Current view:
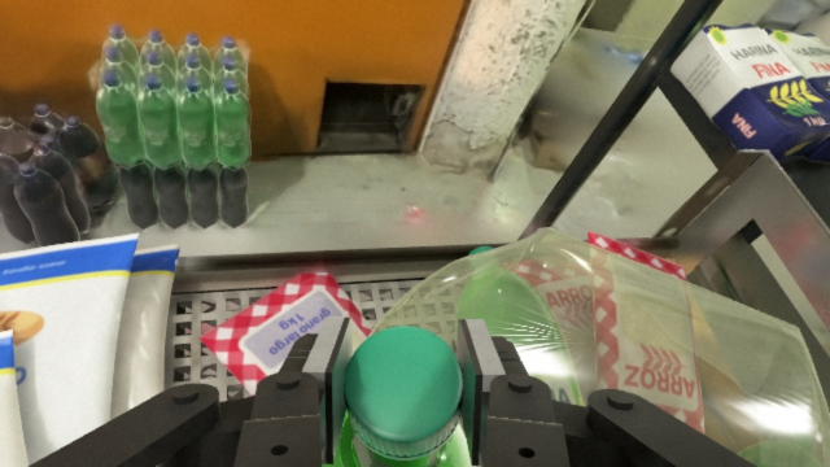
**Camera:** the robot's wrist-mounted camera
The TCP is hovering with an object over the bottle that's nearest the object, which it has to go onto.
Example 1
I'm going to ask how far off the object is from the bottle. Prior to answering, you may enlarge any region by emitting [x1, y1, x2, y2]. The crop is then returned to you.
[300, 247, 520, 467]
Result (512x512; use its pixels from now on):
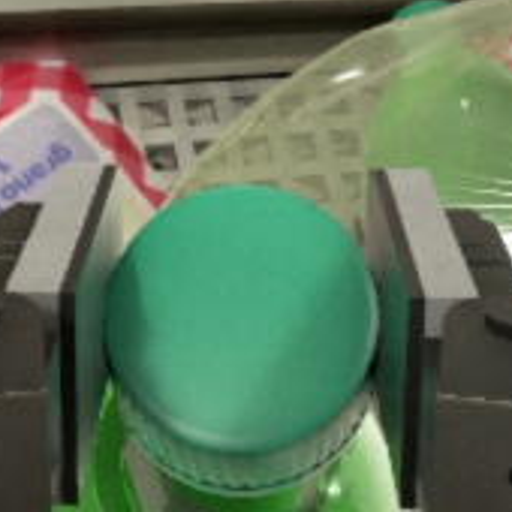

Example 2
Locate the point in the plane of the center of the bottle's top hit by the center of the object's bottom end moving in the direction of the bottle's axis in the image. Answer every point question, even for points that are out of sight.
(229, 380)

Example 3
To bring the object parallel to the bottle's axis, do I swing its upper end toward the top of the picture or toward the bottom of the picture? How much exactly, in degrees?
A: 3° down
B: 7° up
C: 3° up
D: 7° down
C

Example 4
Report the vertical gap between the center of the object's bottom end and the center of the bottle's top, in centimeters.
0.81 cm

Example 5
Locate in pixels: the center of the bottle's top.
(246, 424)

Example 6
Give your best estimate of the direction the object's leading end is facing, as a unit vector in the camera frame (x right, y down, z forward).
[0.01, 0.57, 0.82]

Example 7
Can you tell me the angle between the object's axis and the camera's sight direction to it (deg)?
18°

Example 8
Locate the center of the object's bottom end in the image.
(244, 356)

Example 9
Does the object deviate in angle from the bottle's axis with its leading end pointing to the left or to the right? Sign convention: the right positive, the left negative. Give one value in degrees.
14

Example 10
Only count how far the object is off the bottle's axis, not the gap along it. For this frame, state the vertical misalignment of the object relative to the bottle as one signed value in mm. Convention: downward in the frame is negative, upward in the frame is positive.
+5.2 mm

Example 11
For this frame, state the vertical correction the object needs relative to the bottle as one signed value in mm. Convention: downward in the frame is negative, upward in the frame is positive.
-5.2 mm

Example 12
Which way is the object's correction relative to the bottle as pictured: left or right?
Right

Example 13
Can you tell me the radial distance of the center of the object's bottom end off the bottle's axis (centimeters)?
0.57 cm
